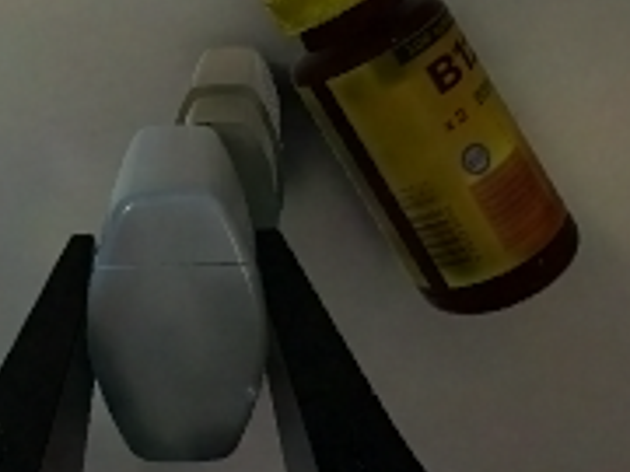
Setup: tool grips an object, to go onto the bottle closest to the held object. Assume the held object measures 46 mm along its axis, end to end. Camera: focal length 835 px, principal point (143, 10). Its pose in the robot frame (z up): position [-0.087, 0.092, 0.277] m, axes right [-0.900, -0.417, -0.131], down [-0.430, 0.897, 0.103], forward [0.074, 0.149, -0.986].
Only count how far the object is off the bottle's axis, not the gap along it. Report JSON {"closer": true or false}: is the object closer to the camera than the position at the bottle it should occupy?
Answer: {"closer": false}
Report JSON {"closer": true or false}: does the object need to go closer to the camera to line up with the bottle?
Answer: {"closer": true}
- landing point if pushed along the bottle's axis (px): (181, 222)
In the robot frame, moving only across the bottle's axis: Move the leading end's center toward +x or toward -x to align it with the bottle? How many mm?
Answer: -x, 7 mm
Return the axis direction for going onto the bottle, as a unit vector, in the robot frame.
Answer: [0.00, 0.00, -1.00]
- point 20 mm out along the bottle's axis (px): (217, 248)
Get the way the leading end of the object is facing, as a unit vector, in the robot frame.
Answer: [0.07, 0.04, -1.00]
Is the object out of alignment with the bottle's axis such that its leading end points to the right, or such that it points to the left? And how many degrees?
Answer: left, 4 deg
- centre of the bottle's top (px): (221, 212)
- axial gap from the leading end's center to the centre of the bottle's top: 5 mm
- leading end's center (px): (179, 229)
